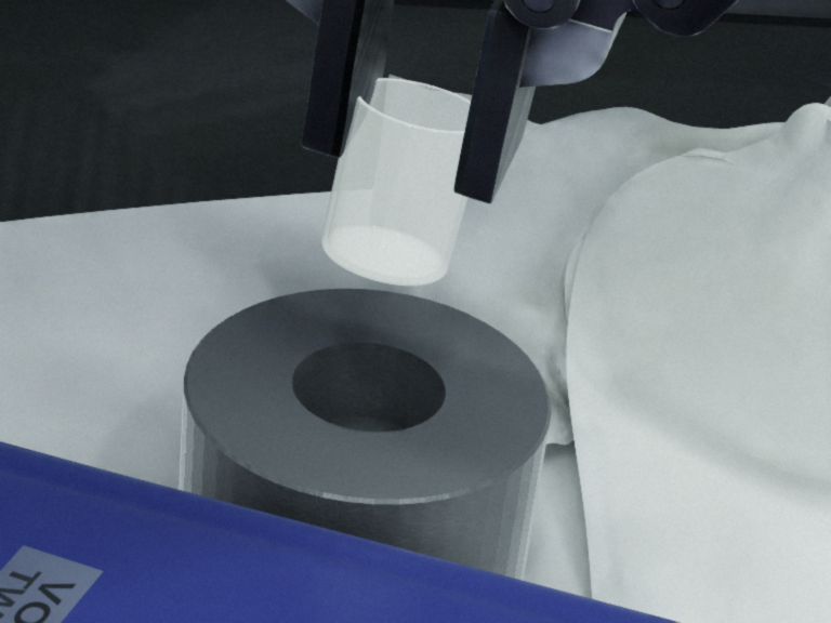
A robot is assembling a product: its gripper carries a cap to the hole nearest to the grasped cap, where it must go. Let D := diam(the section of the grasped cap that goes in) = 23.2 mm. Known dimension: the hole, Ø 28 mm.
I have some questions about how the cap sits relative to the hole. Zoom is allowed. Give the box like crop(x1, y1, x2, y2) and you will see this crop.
crop(70, 0, 570, 500)
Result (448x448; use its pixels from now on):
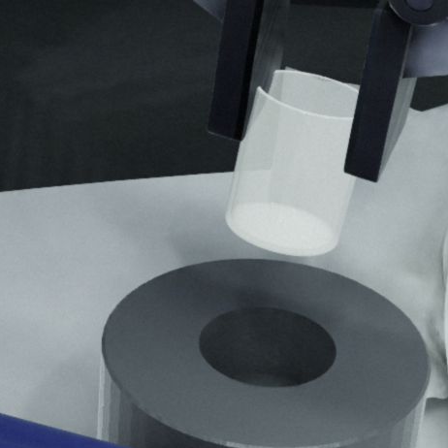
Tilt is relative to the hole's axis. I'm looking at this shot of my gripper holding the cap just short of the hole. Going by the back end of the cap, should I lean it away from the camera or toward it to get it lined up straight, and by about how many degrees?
Toward the camera, 8.0°
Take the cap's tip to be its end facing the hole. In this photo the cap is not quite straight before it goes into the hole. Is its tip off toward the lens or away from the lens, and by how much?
Toward the lens, 8.0°
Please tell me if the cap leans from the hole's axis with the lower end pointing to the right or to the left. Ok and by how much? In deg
7.3° left
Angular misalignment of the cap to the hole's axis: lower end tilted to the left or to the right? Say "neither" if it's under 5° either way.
Left
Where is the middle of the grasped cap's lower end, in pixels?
(280, 231)
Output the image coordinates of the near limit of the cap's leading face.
(279, 255)
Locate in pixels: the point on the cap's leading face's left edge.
(223, 218)
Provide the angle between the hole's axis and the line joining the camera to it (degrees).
55.0
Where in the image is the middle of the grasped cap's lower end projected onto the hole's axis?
(279, 231)
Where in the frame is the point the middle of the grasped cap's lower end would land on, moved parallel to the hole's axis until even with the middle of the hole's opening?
(268, 345)
